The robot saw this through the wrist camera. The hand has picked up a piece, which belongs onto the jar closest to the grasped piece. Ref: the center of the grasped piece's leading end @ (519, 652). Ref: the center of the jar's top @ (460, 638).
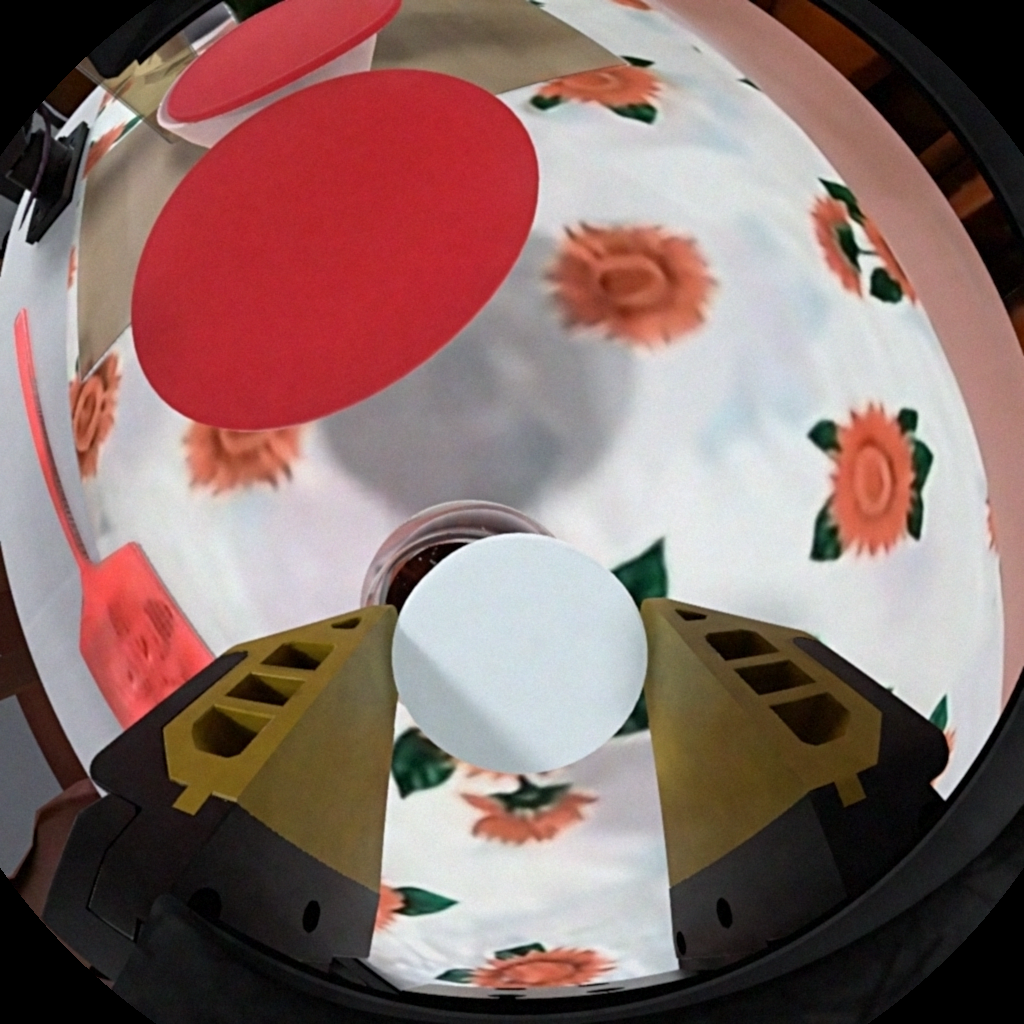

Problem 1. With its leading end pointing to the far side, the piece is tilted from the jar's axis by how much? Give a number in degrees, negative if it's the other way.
1
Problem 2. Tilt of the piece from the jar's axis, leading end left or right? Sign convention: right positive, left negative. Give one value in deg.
0
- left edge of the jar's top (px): (360, 611)
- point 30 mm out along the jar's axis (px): (437, 688)
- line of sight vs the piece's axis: 19°
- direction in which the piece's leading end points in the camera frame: [0.01, -0.01, 1.00]
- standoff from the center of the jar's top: 2.4 mm
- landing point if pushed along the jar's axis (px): (519, 649)
